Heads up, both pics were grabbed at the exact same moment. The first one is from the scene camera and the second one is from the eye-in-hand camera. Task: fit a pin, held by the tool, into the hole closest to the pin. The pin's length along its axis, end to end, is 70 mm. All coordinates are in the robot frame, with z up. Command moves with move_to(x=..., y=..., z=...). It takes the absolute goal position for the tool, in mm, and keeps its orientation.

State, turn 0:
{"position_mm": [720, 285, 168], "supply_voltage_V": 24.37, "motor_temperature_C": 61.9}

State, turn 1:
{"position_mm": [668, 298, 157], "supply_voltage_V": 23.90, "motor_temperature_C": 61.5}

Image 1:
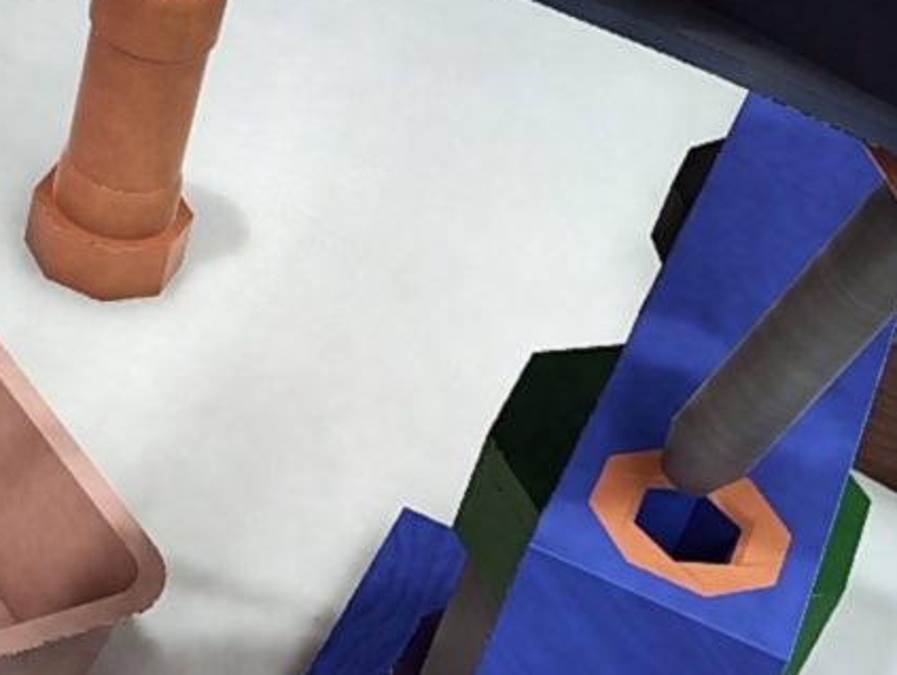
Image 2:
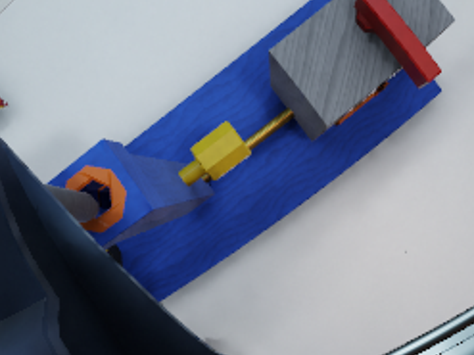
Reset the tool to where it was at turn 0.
move_to(x=720, y=285, z=168)
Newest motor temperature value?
61.5 C
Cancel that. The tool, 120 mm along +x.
move_to(x=788, y=298, z=157)
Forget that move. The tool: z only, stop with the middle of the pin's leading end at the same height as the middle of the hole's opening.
move_to(x=668, y=298, z=153)
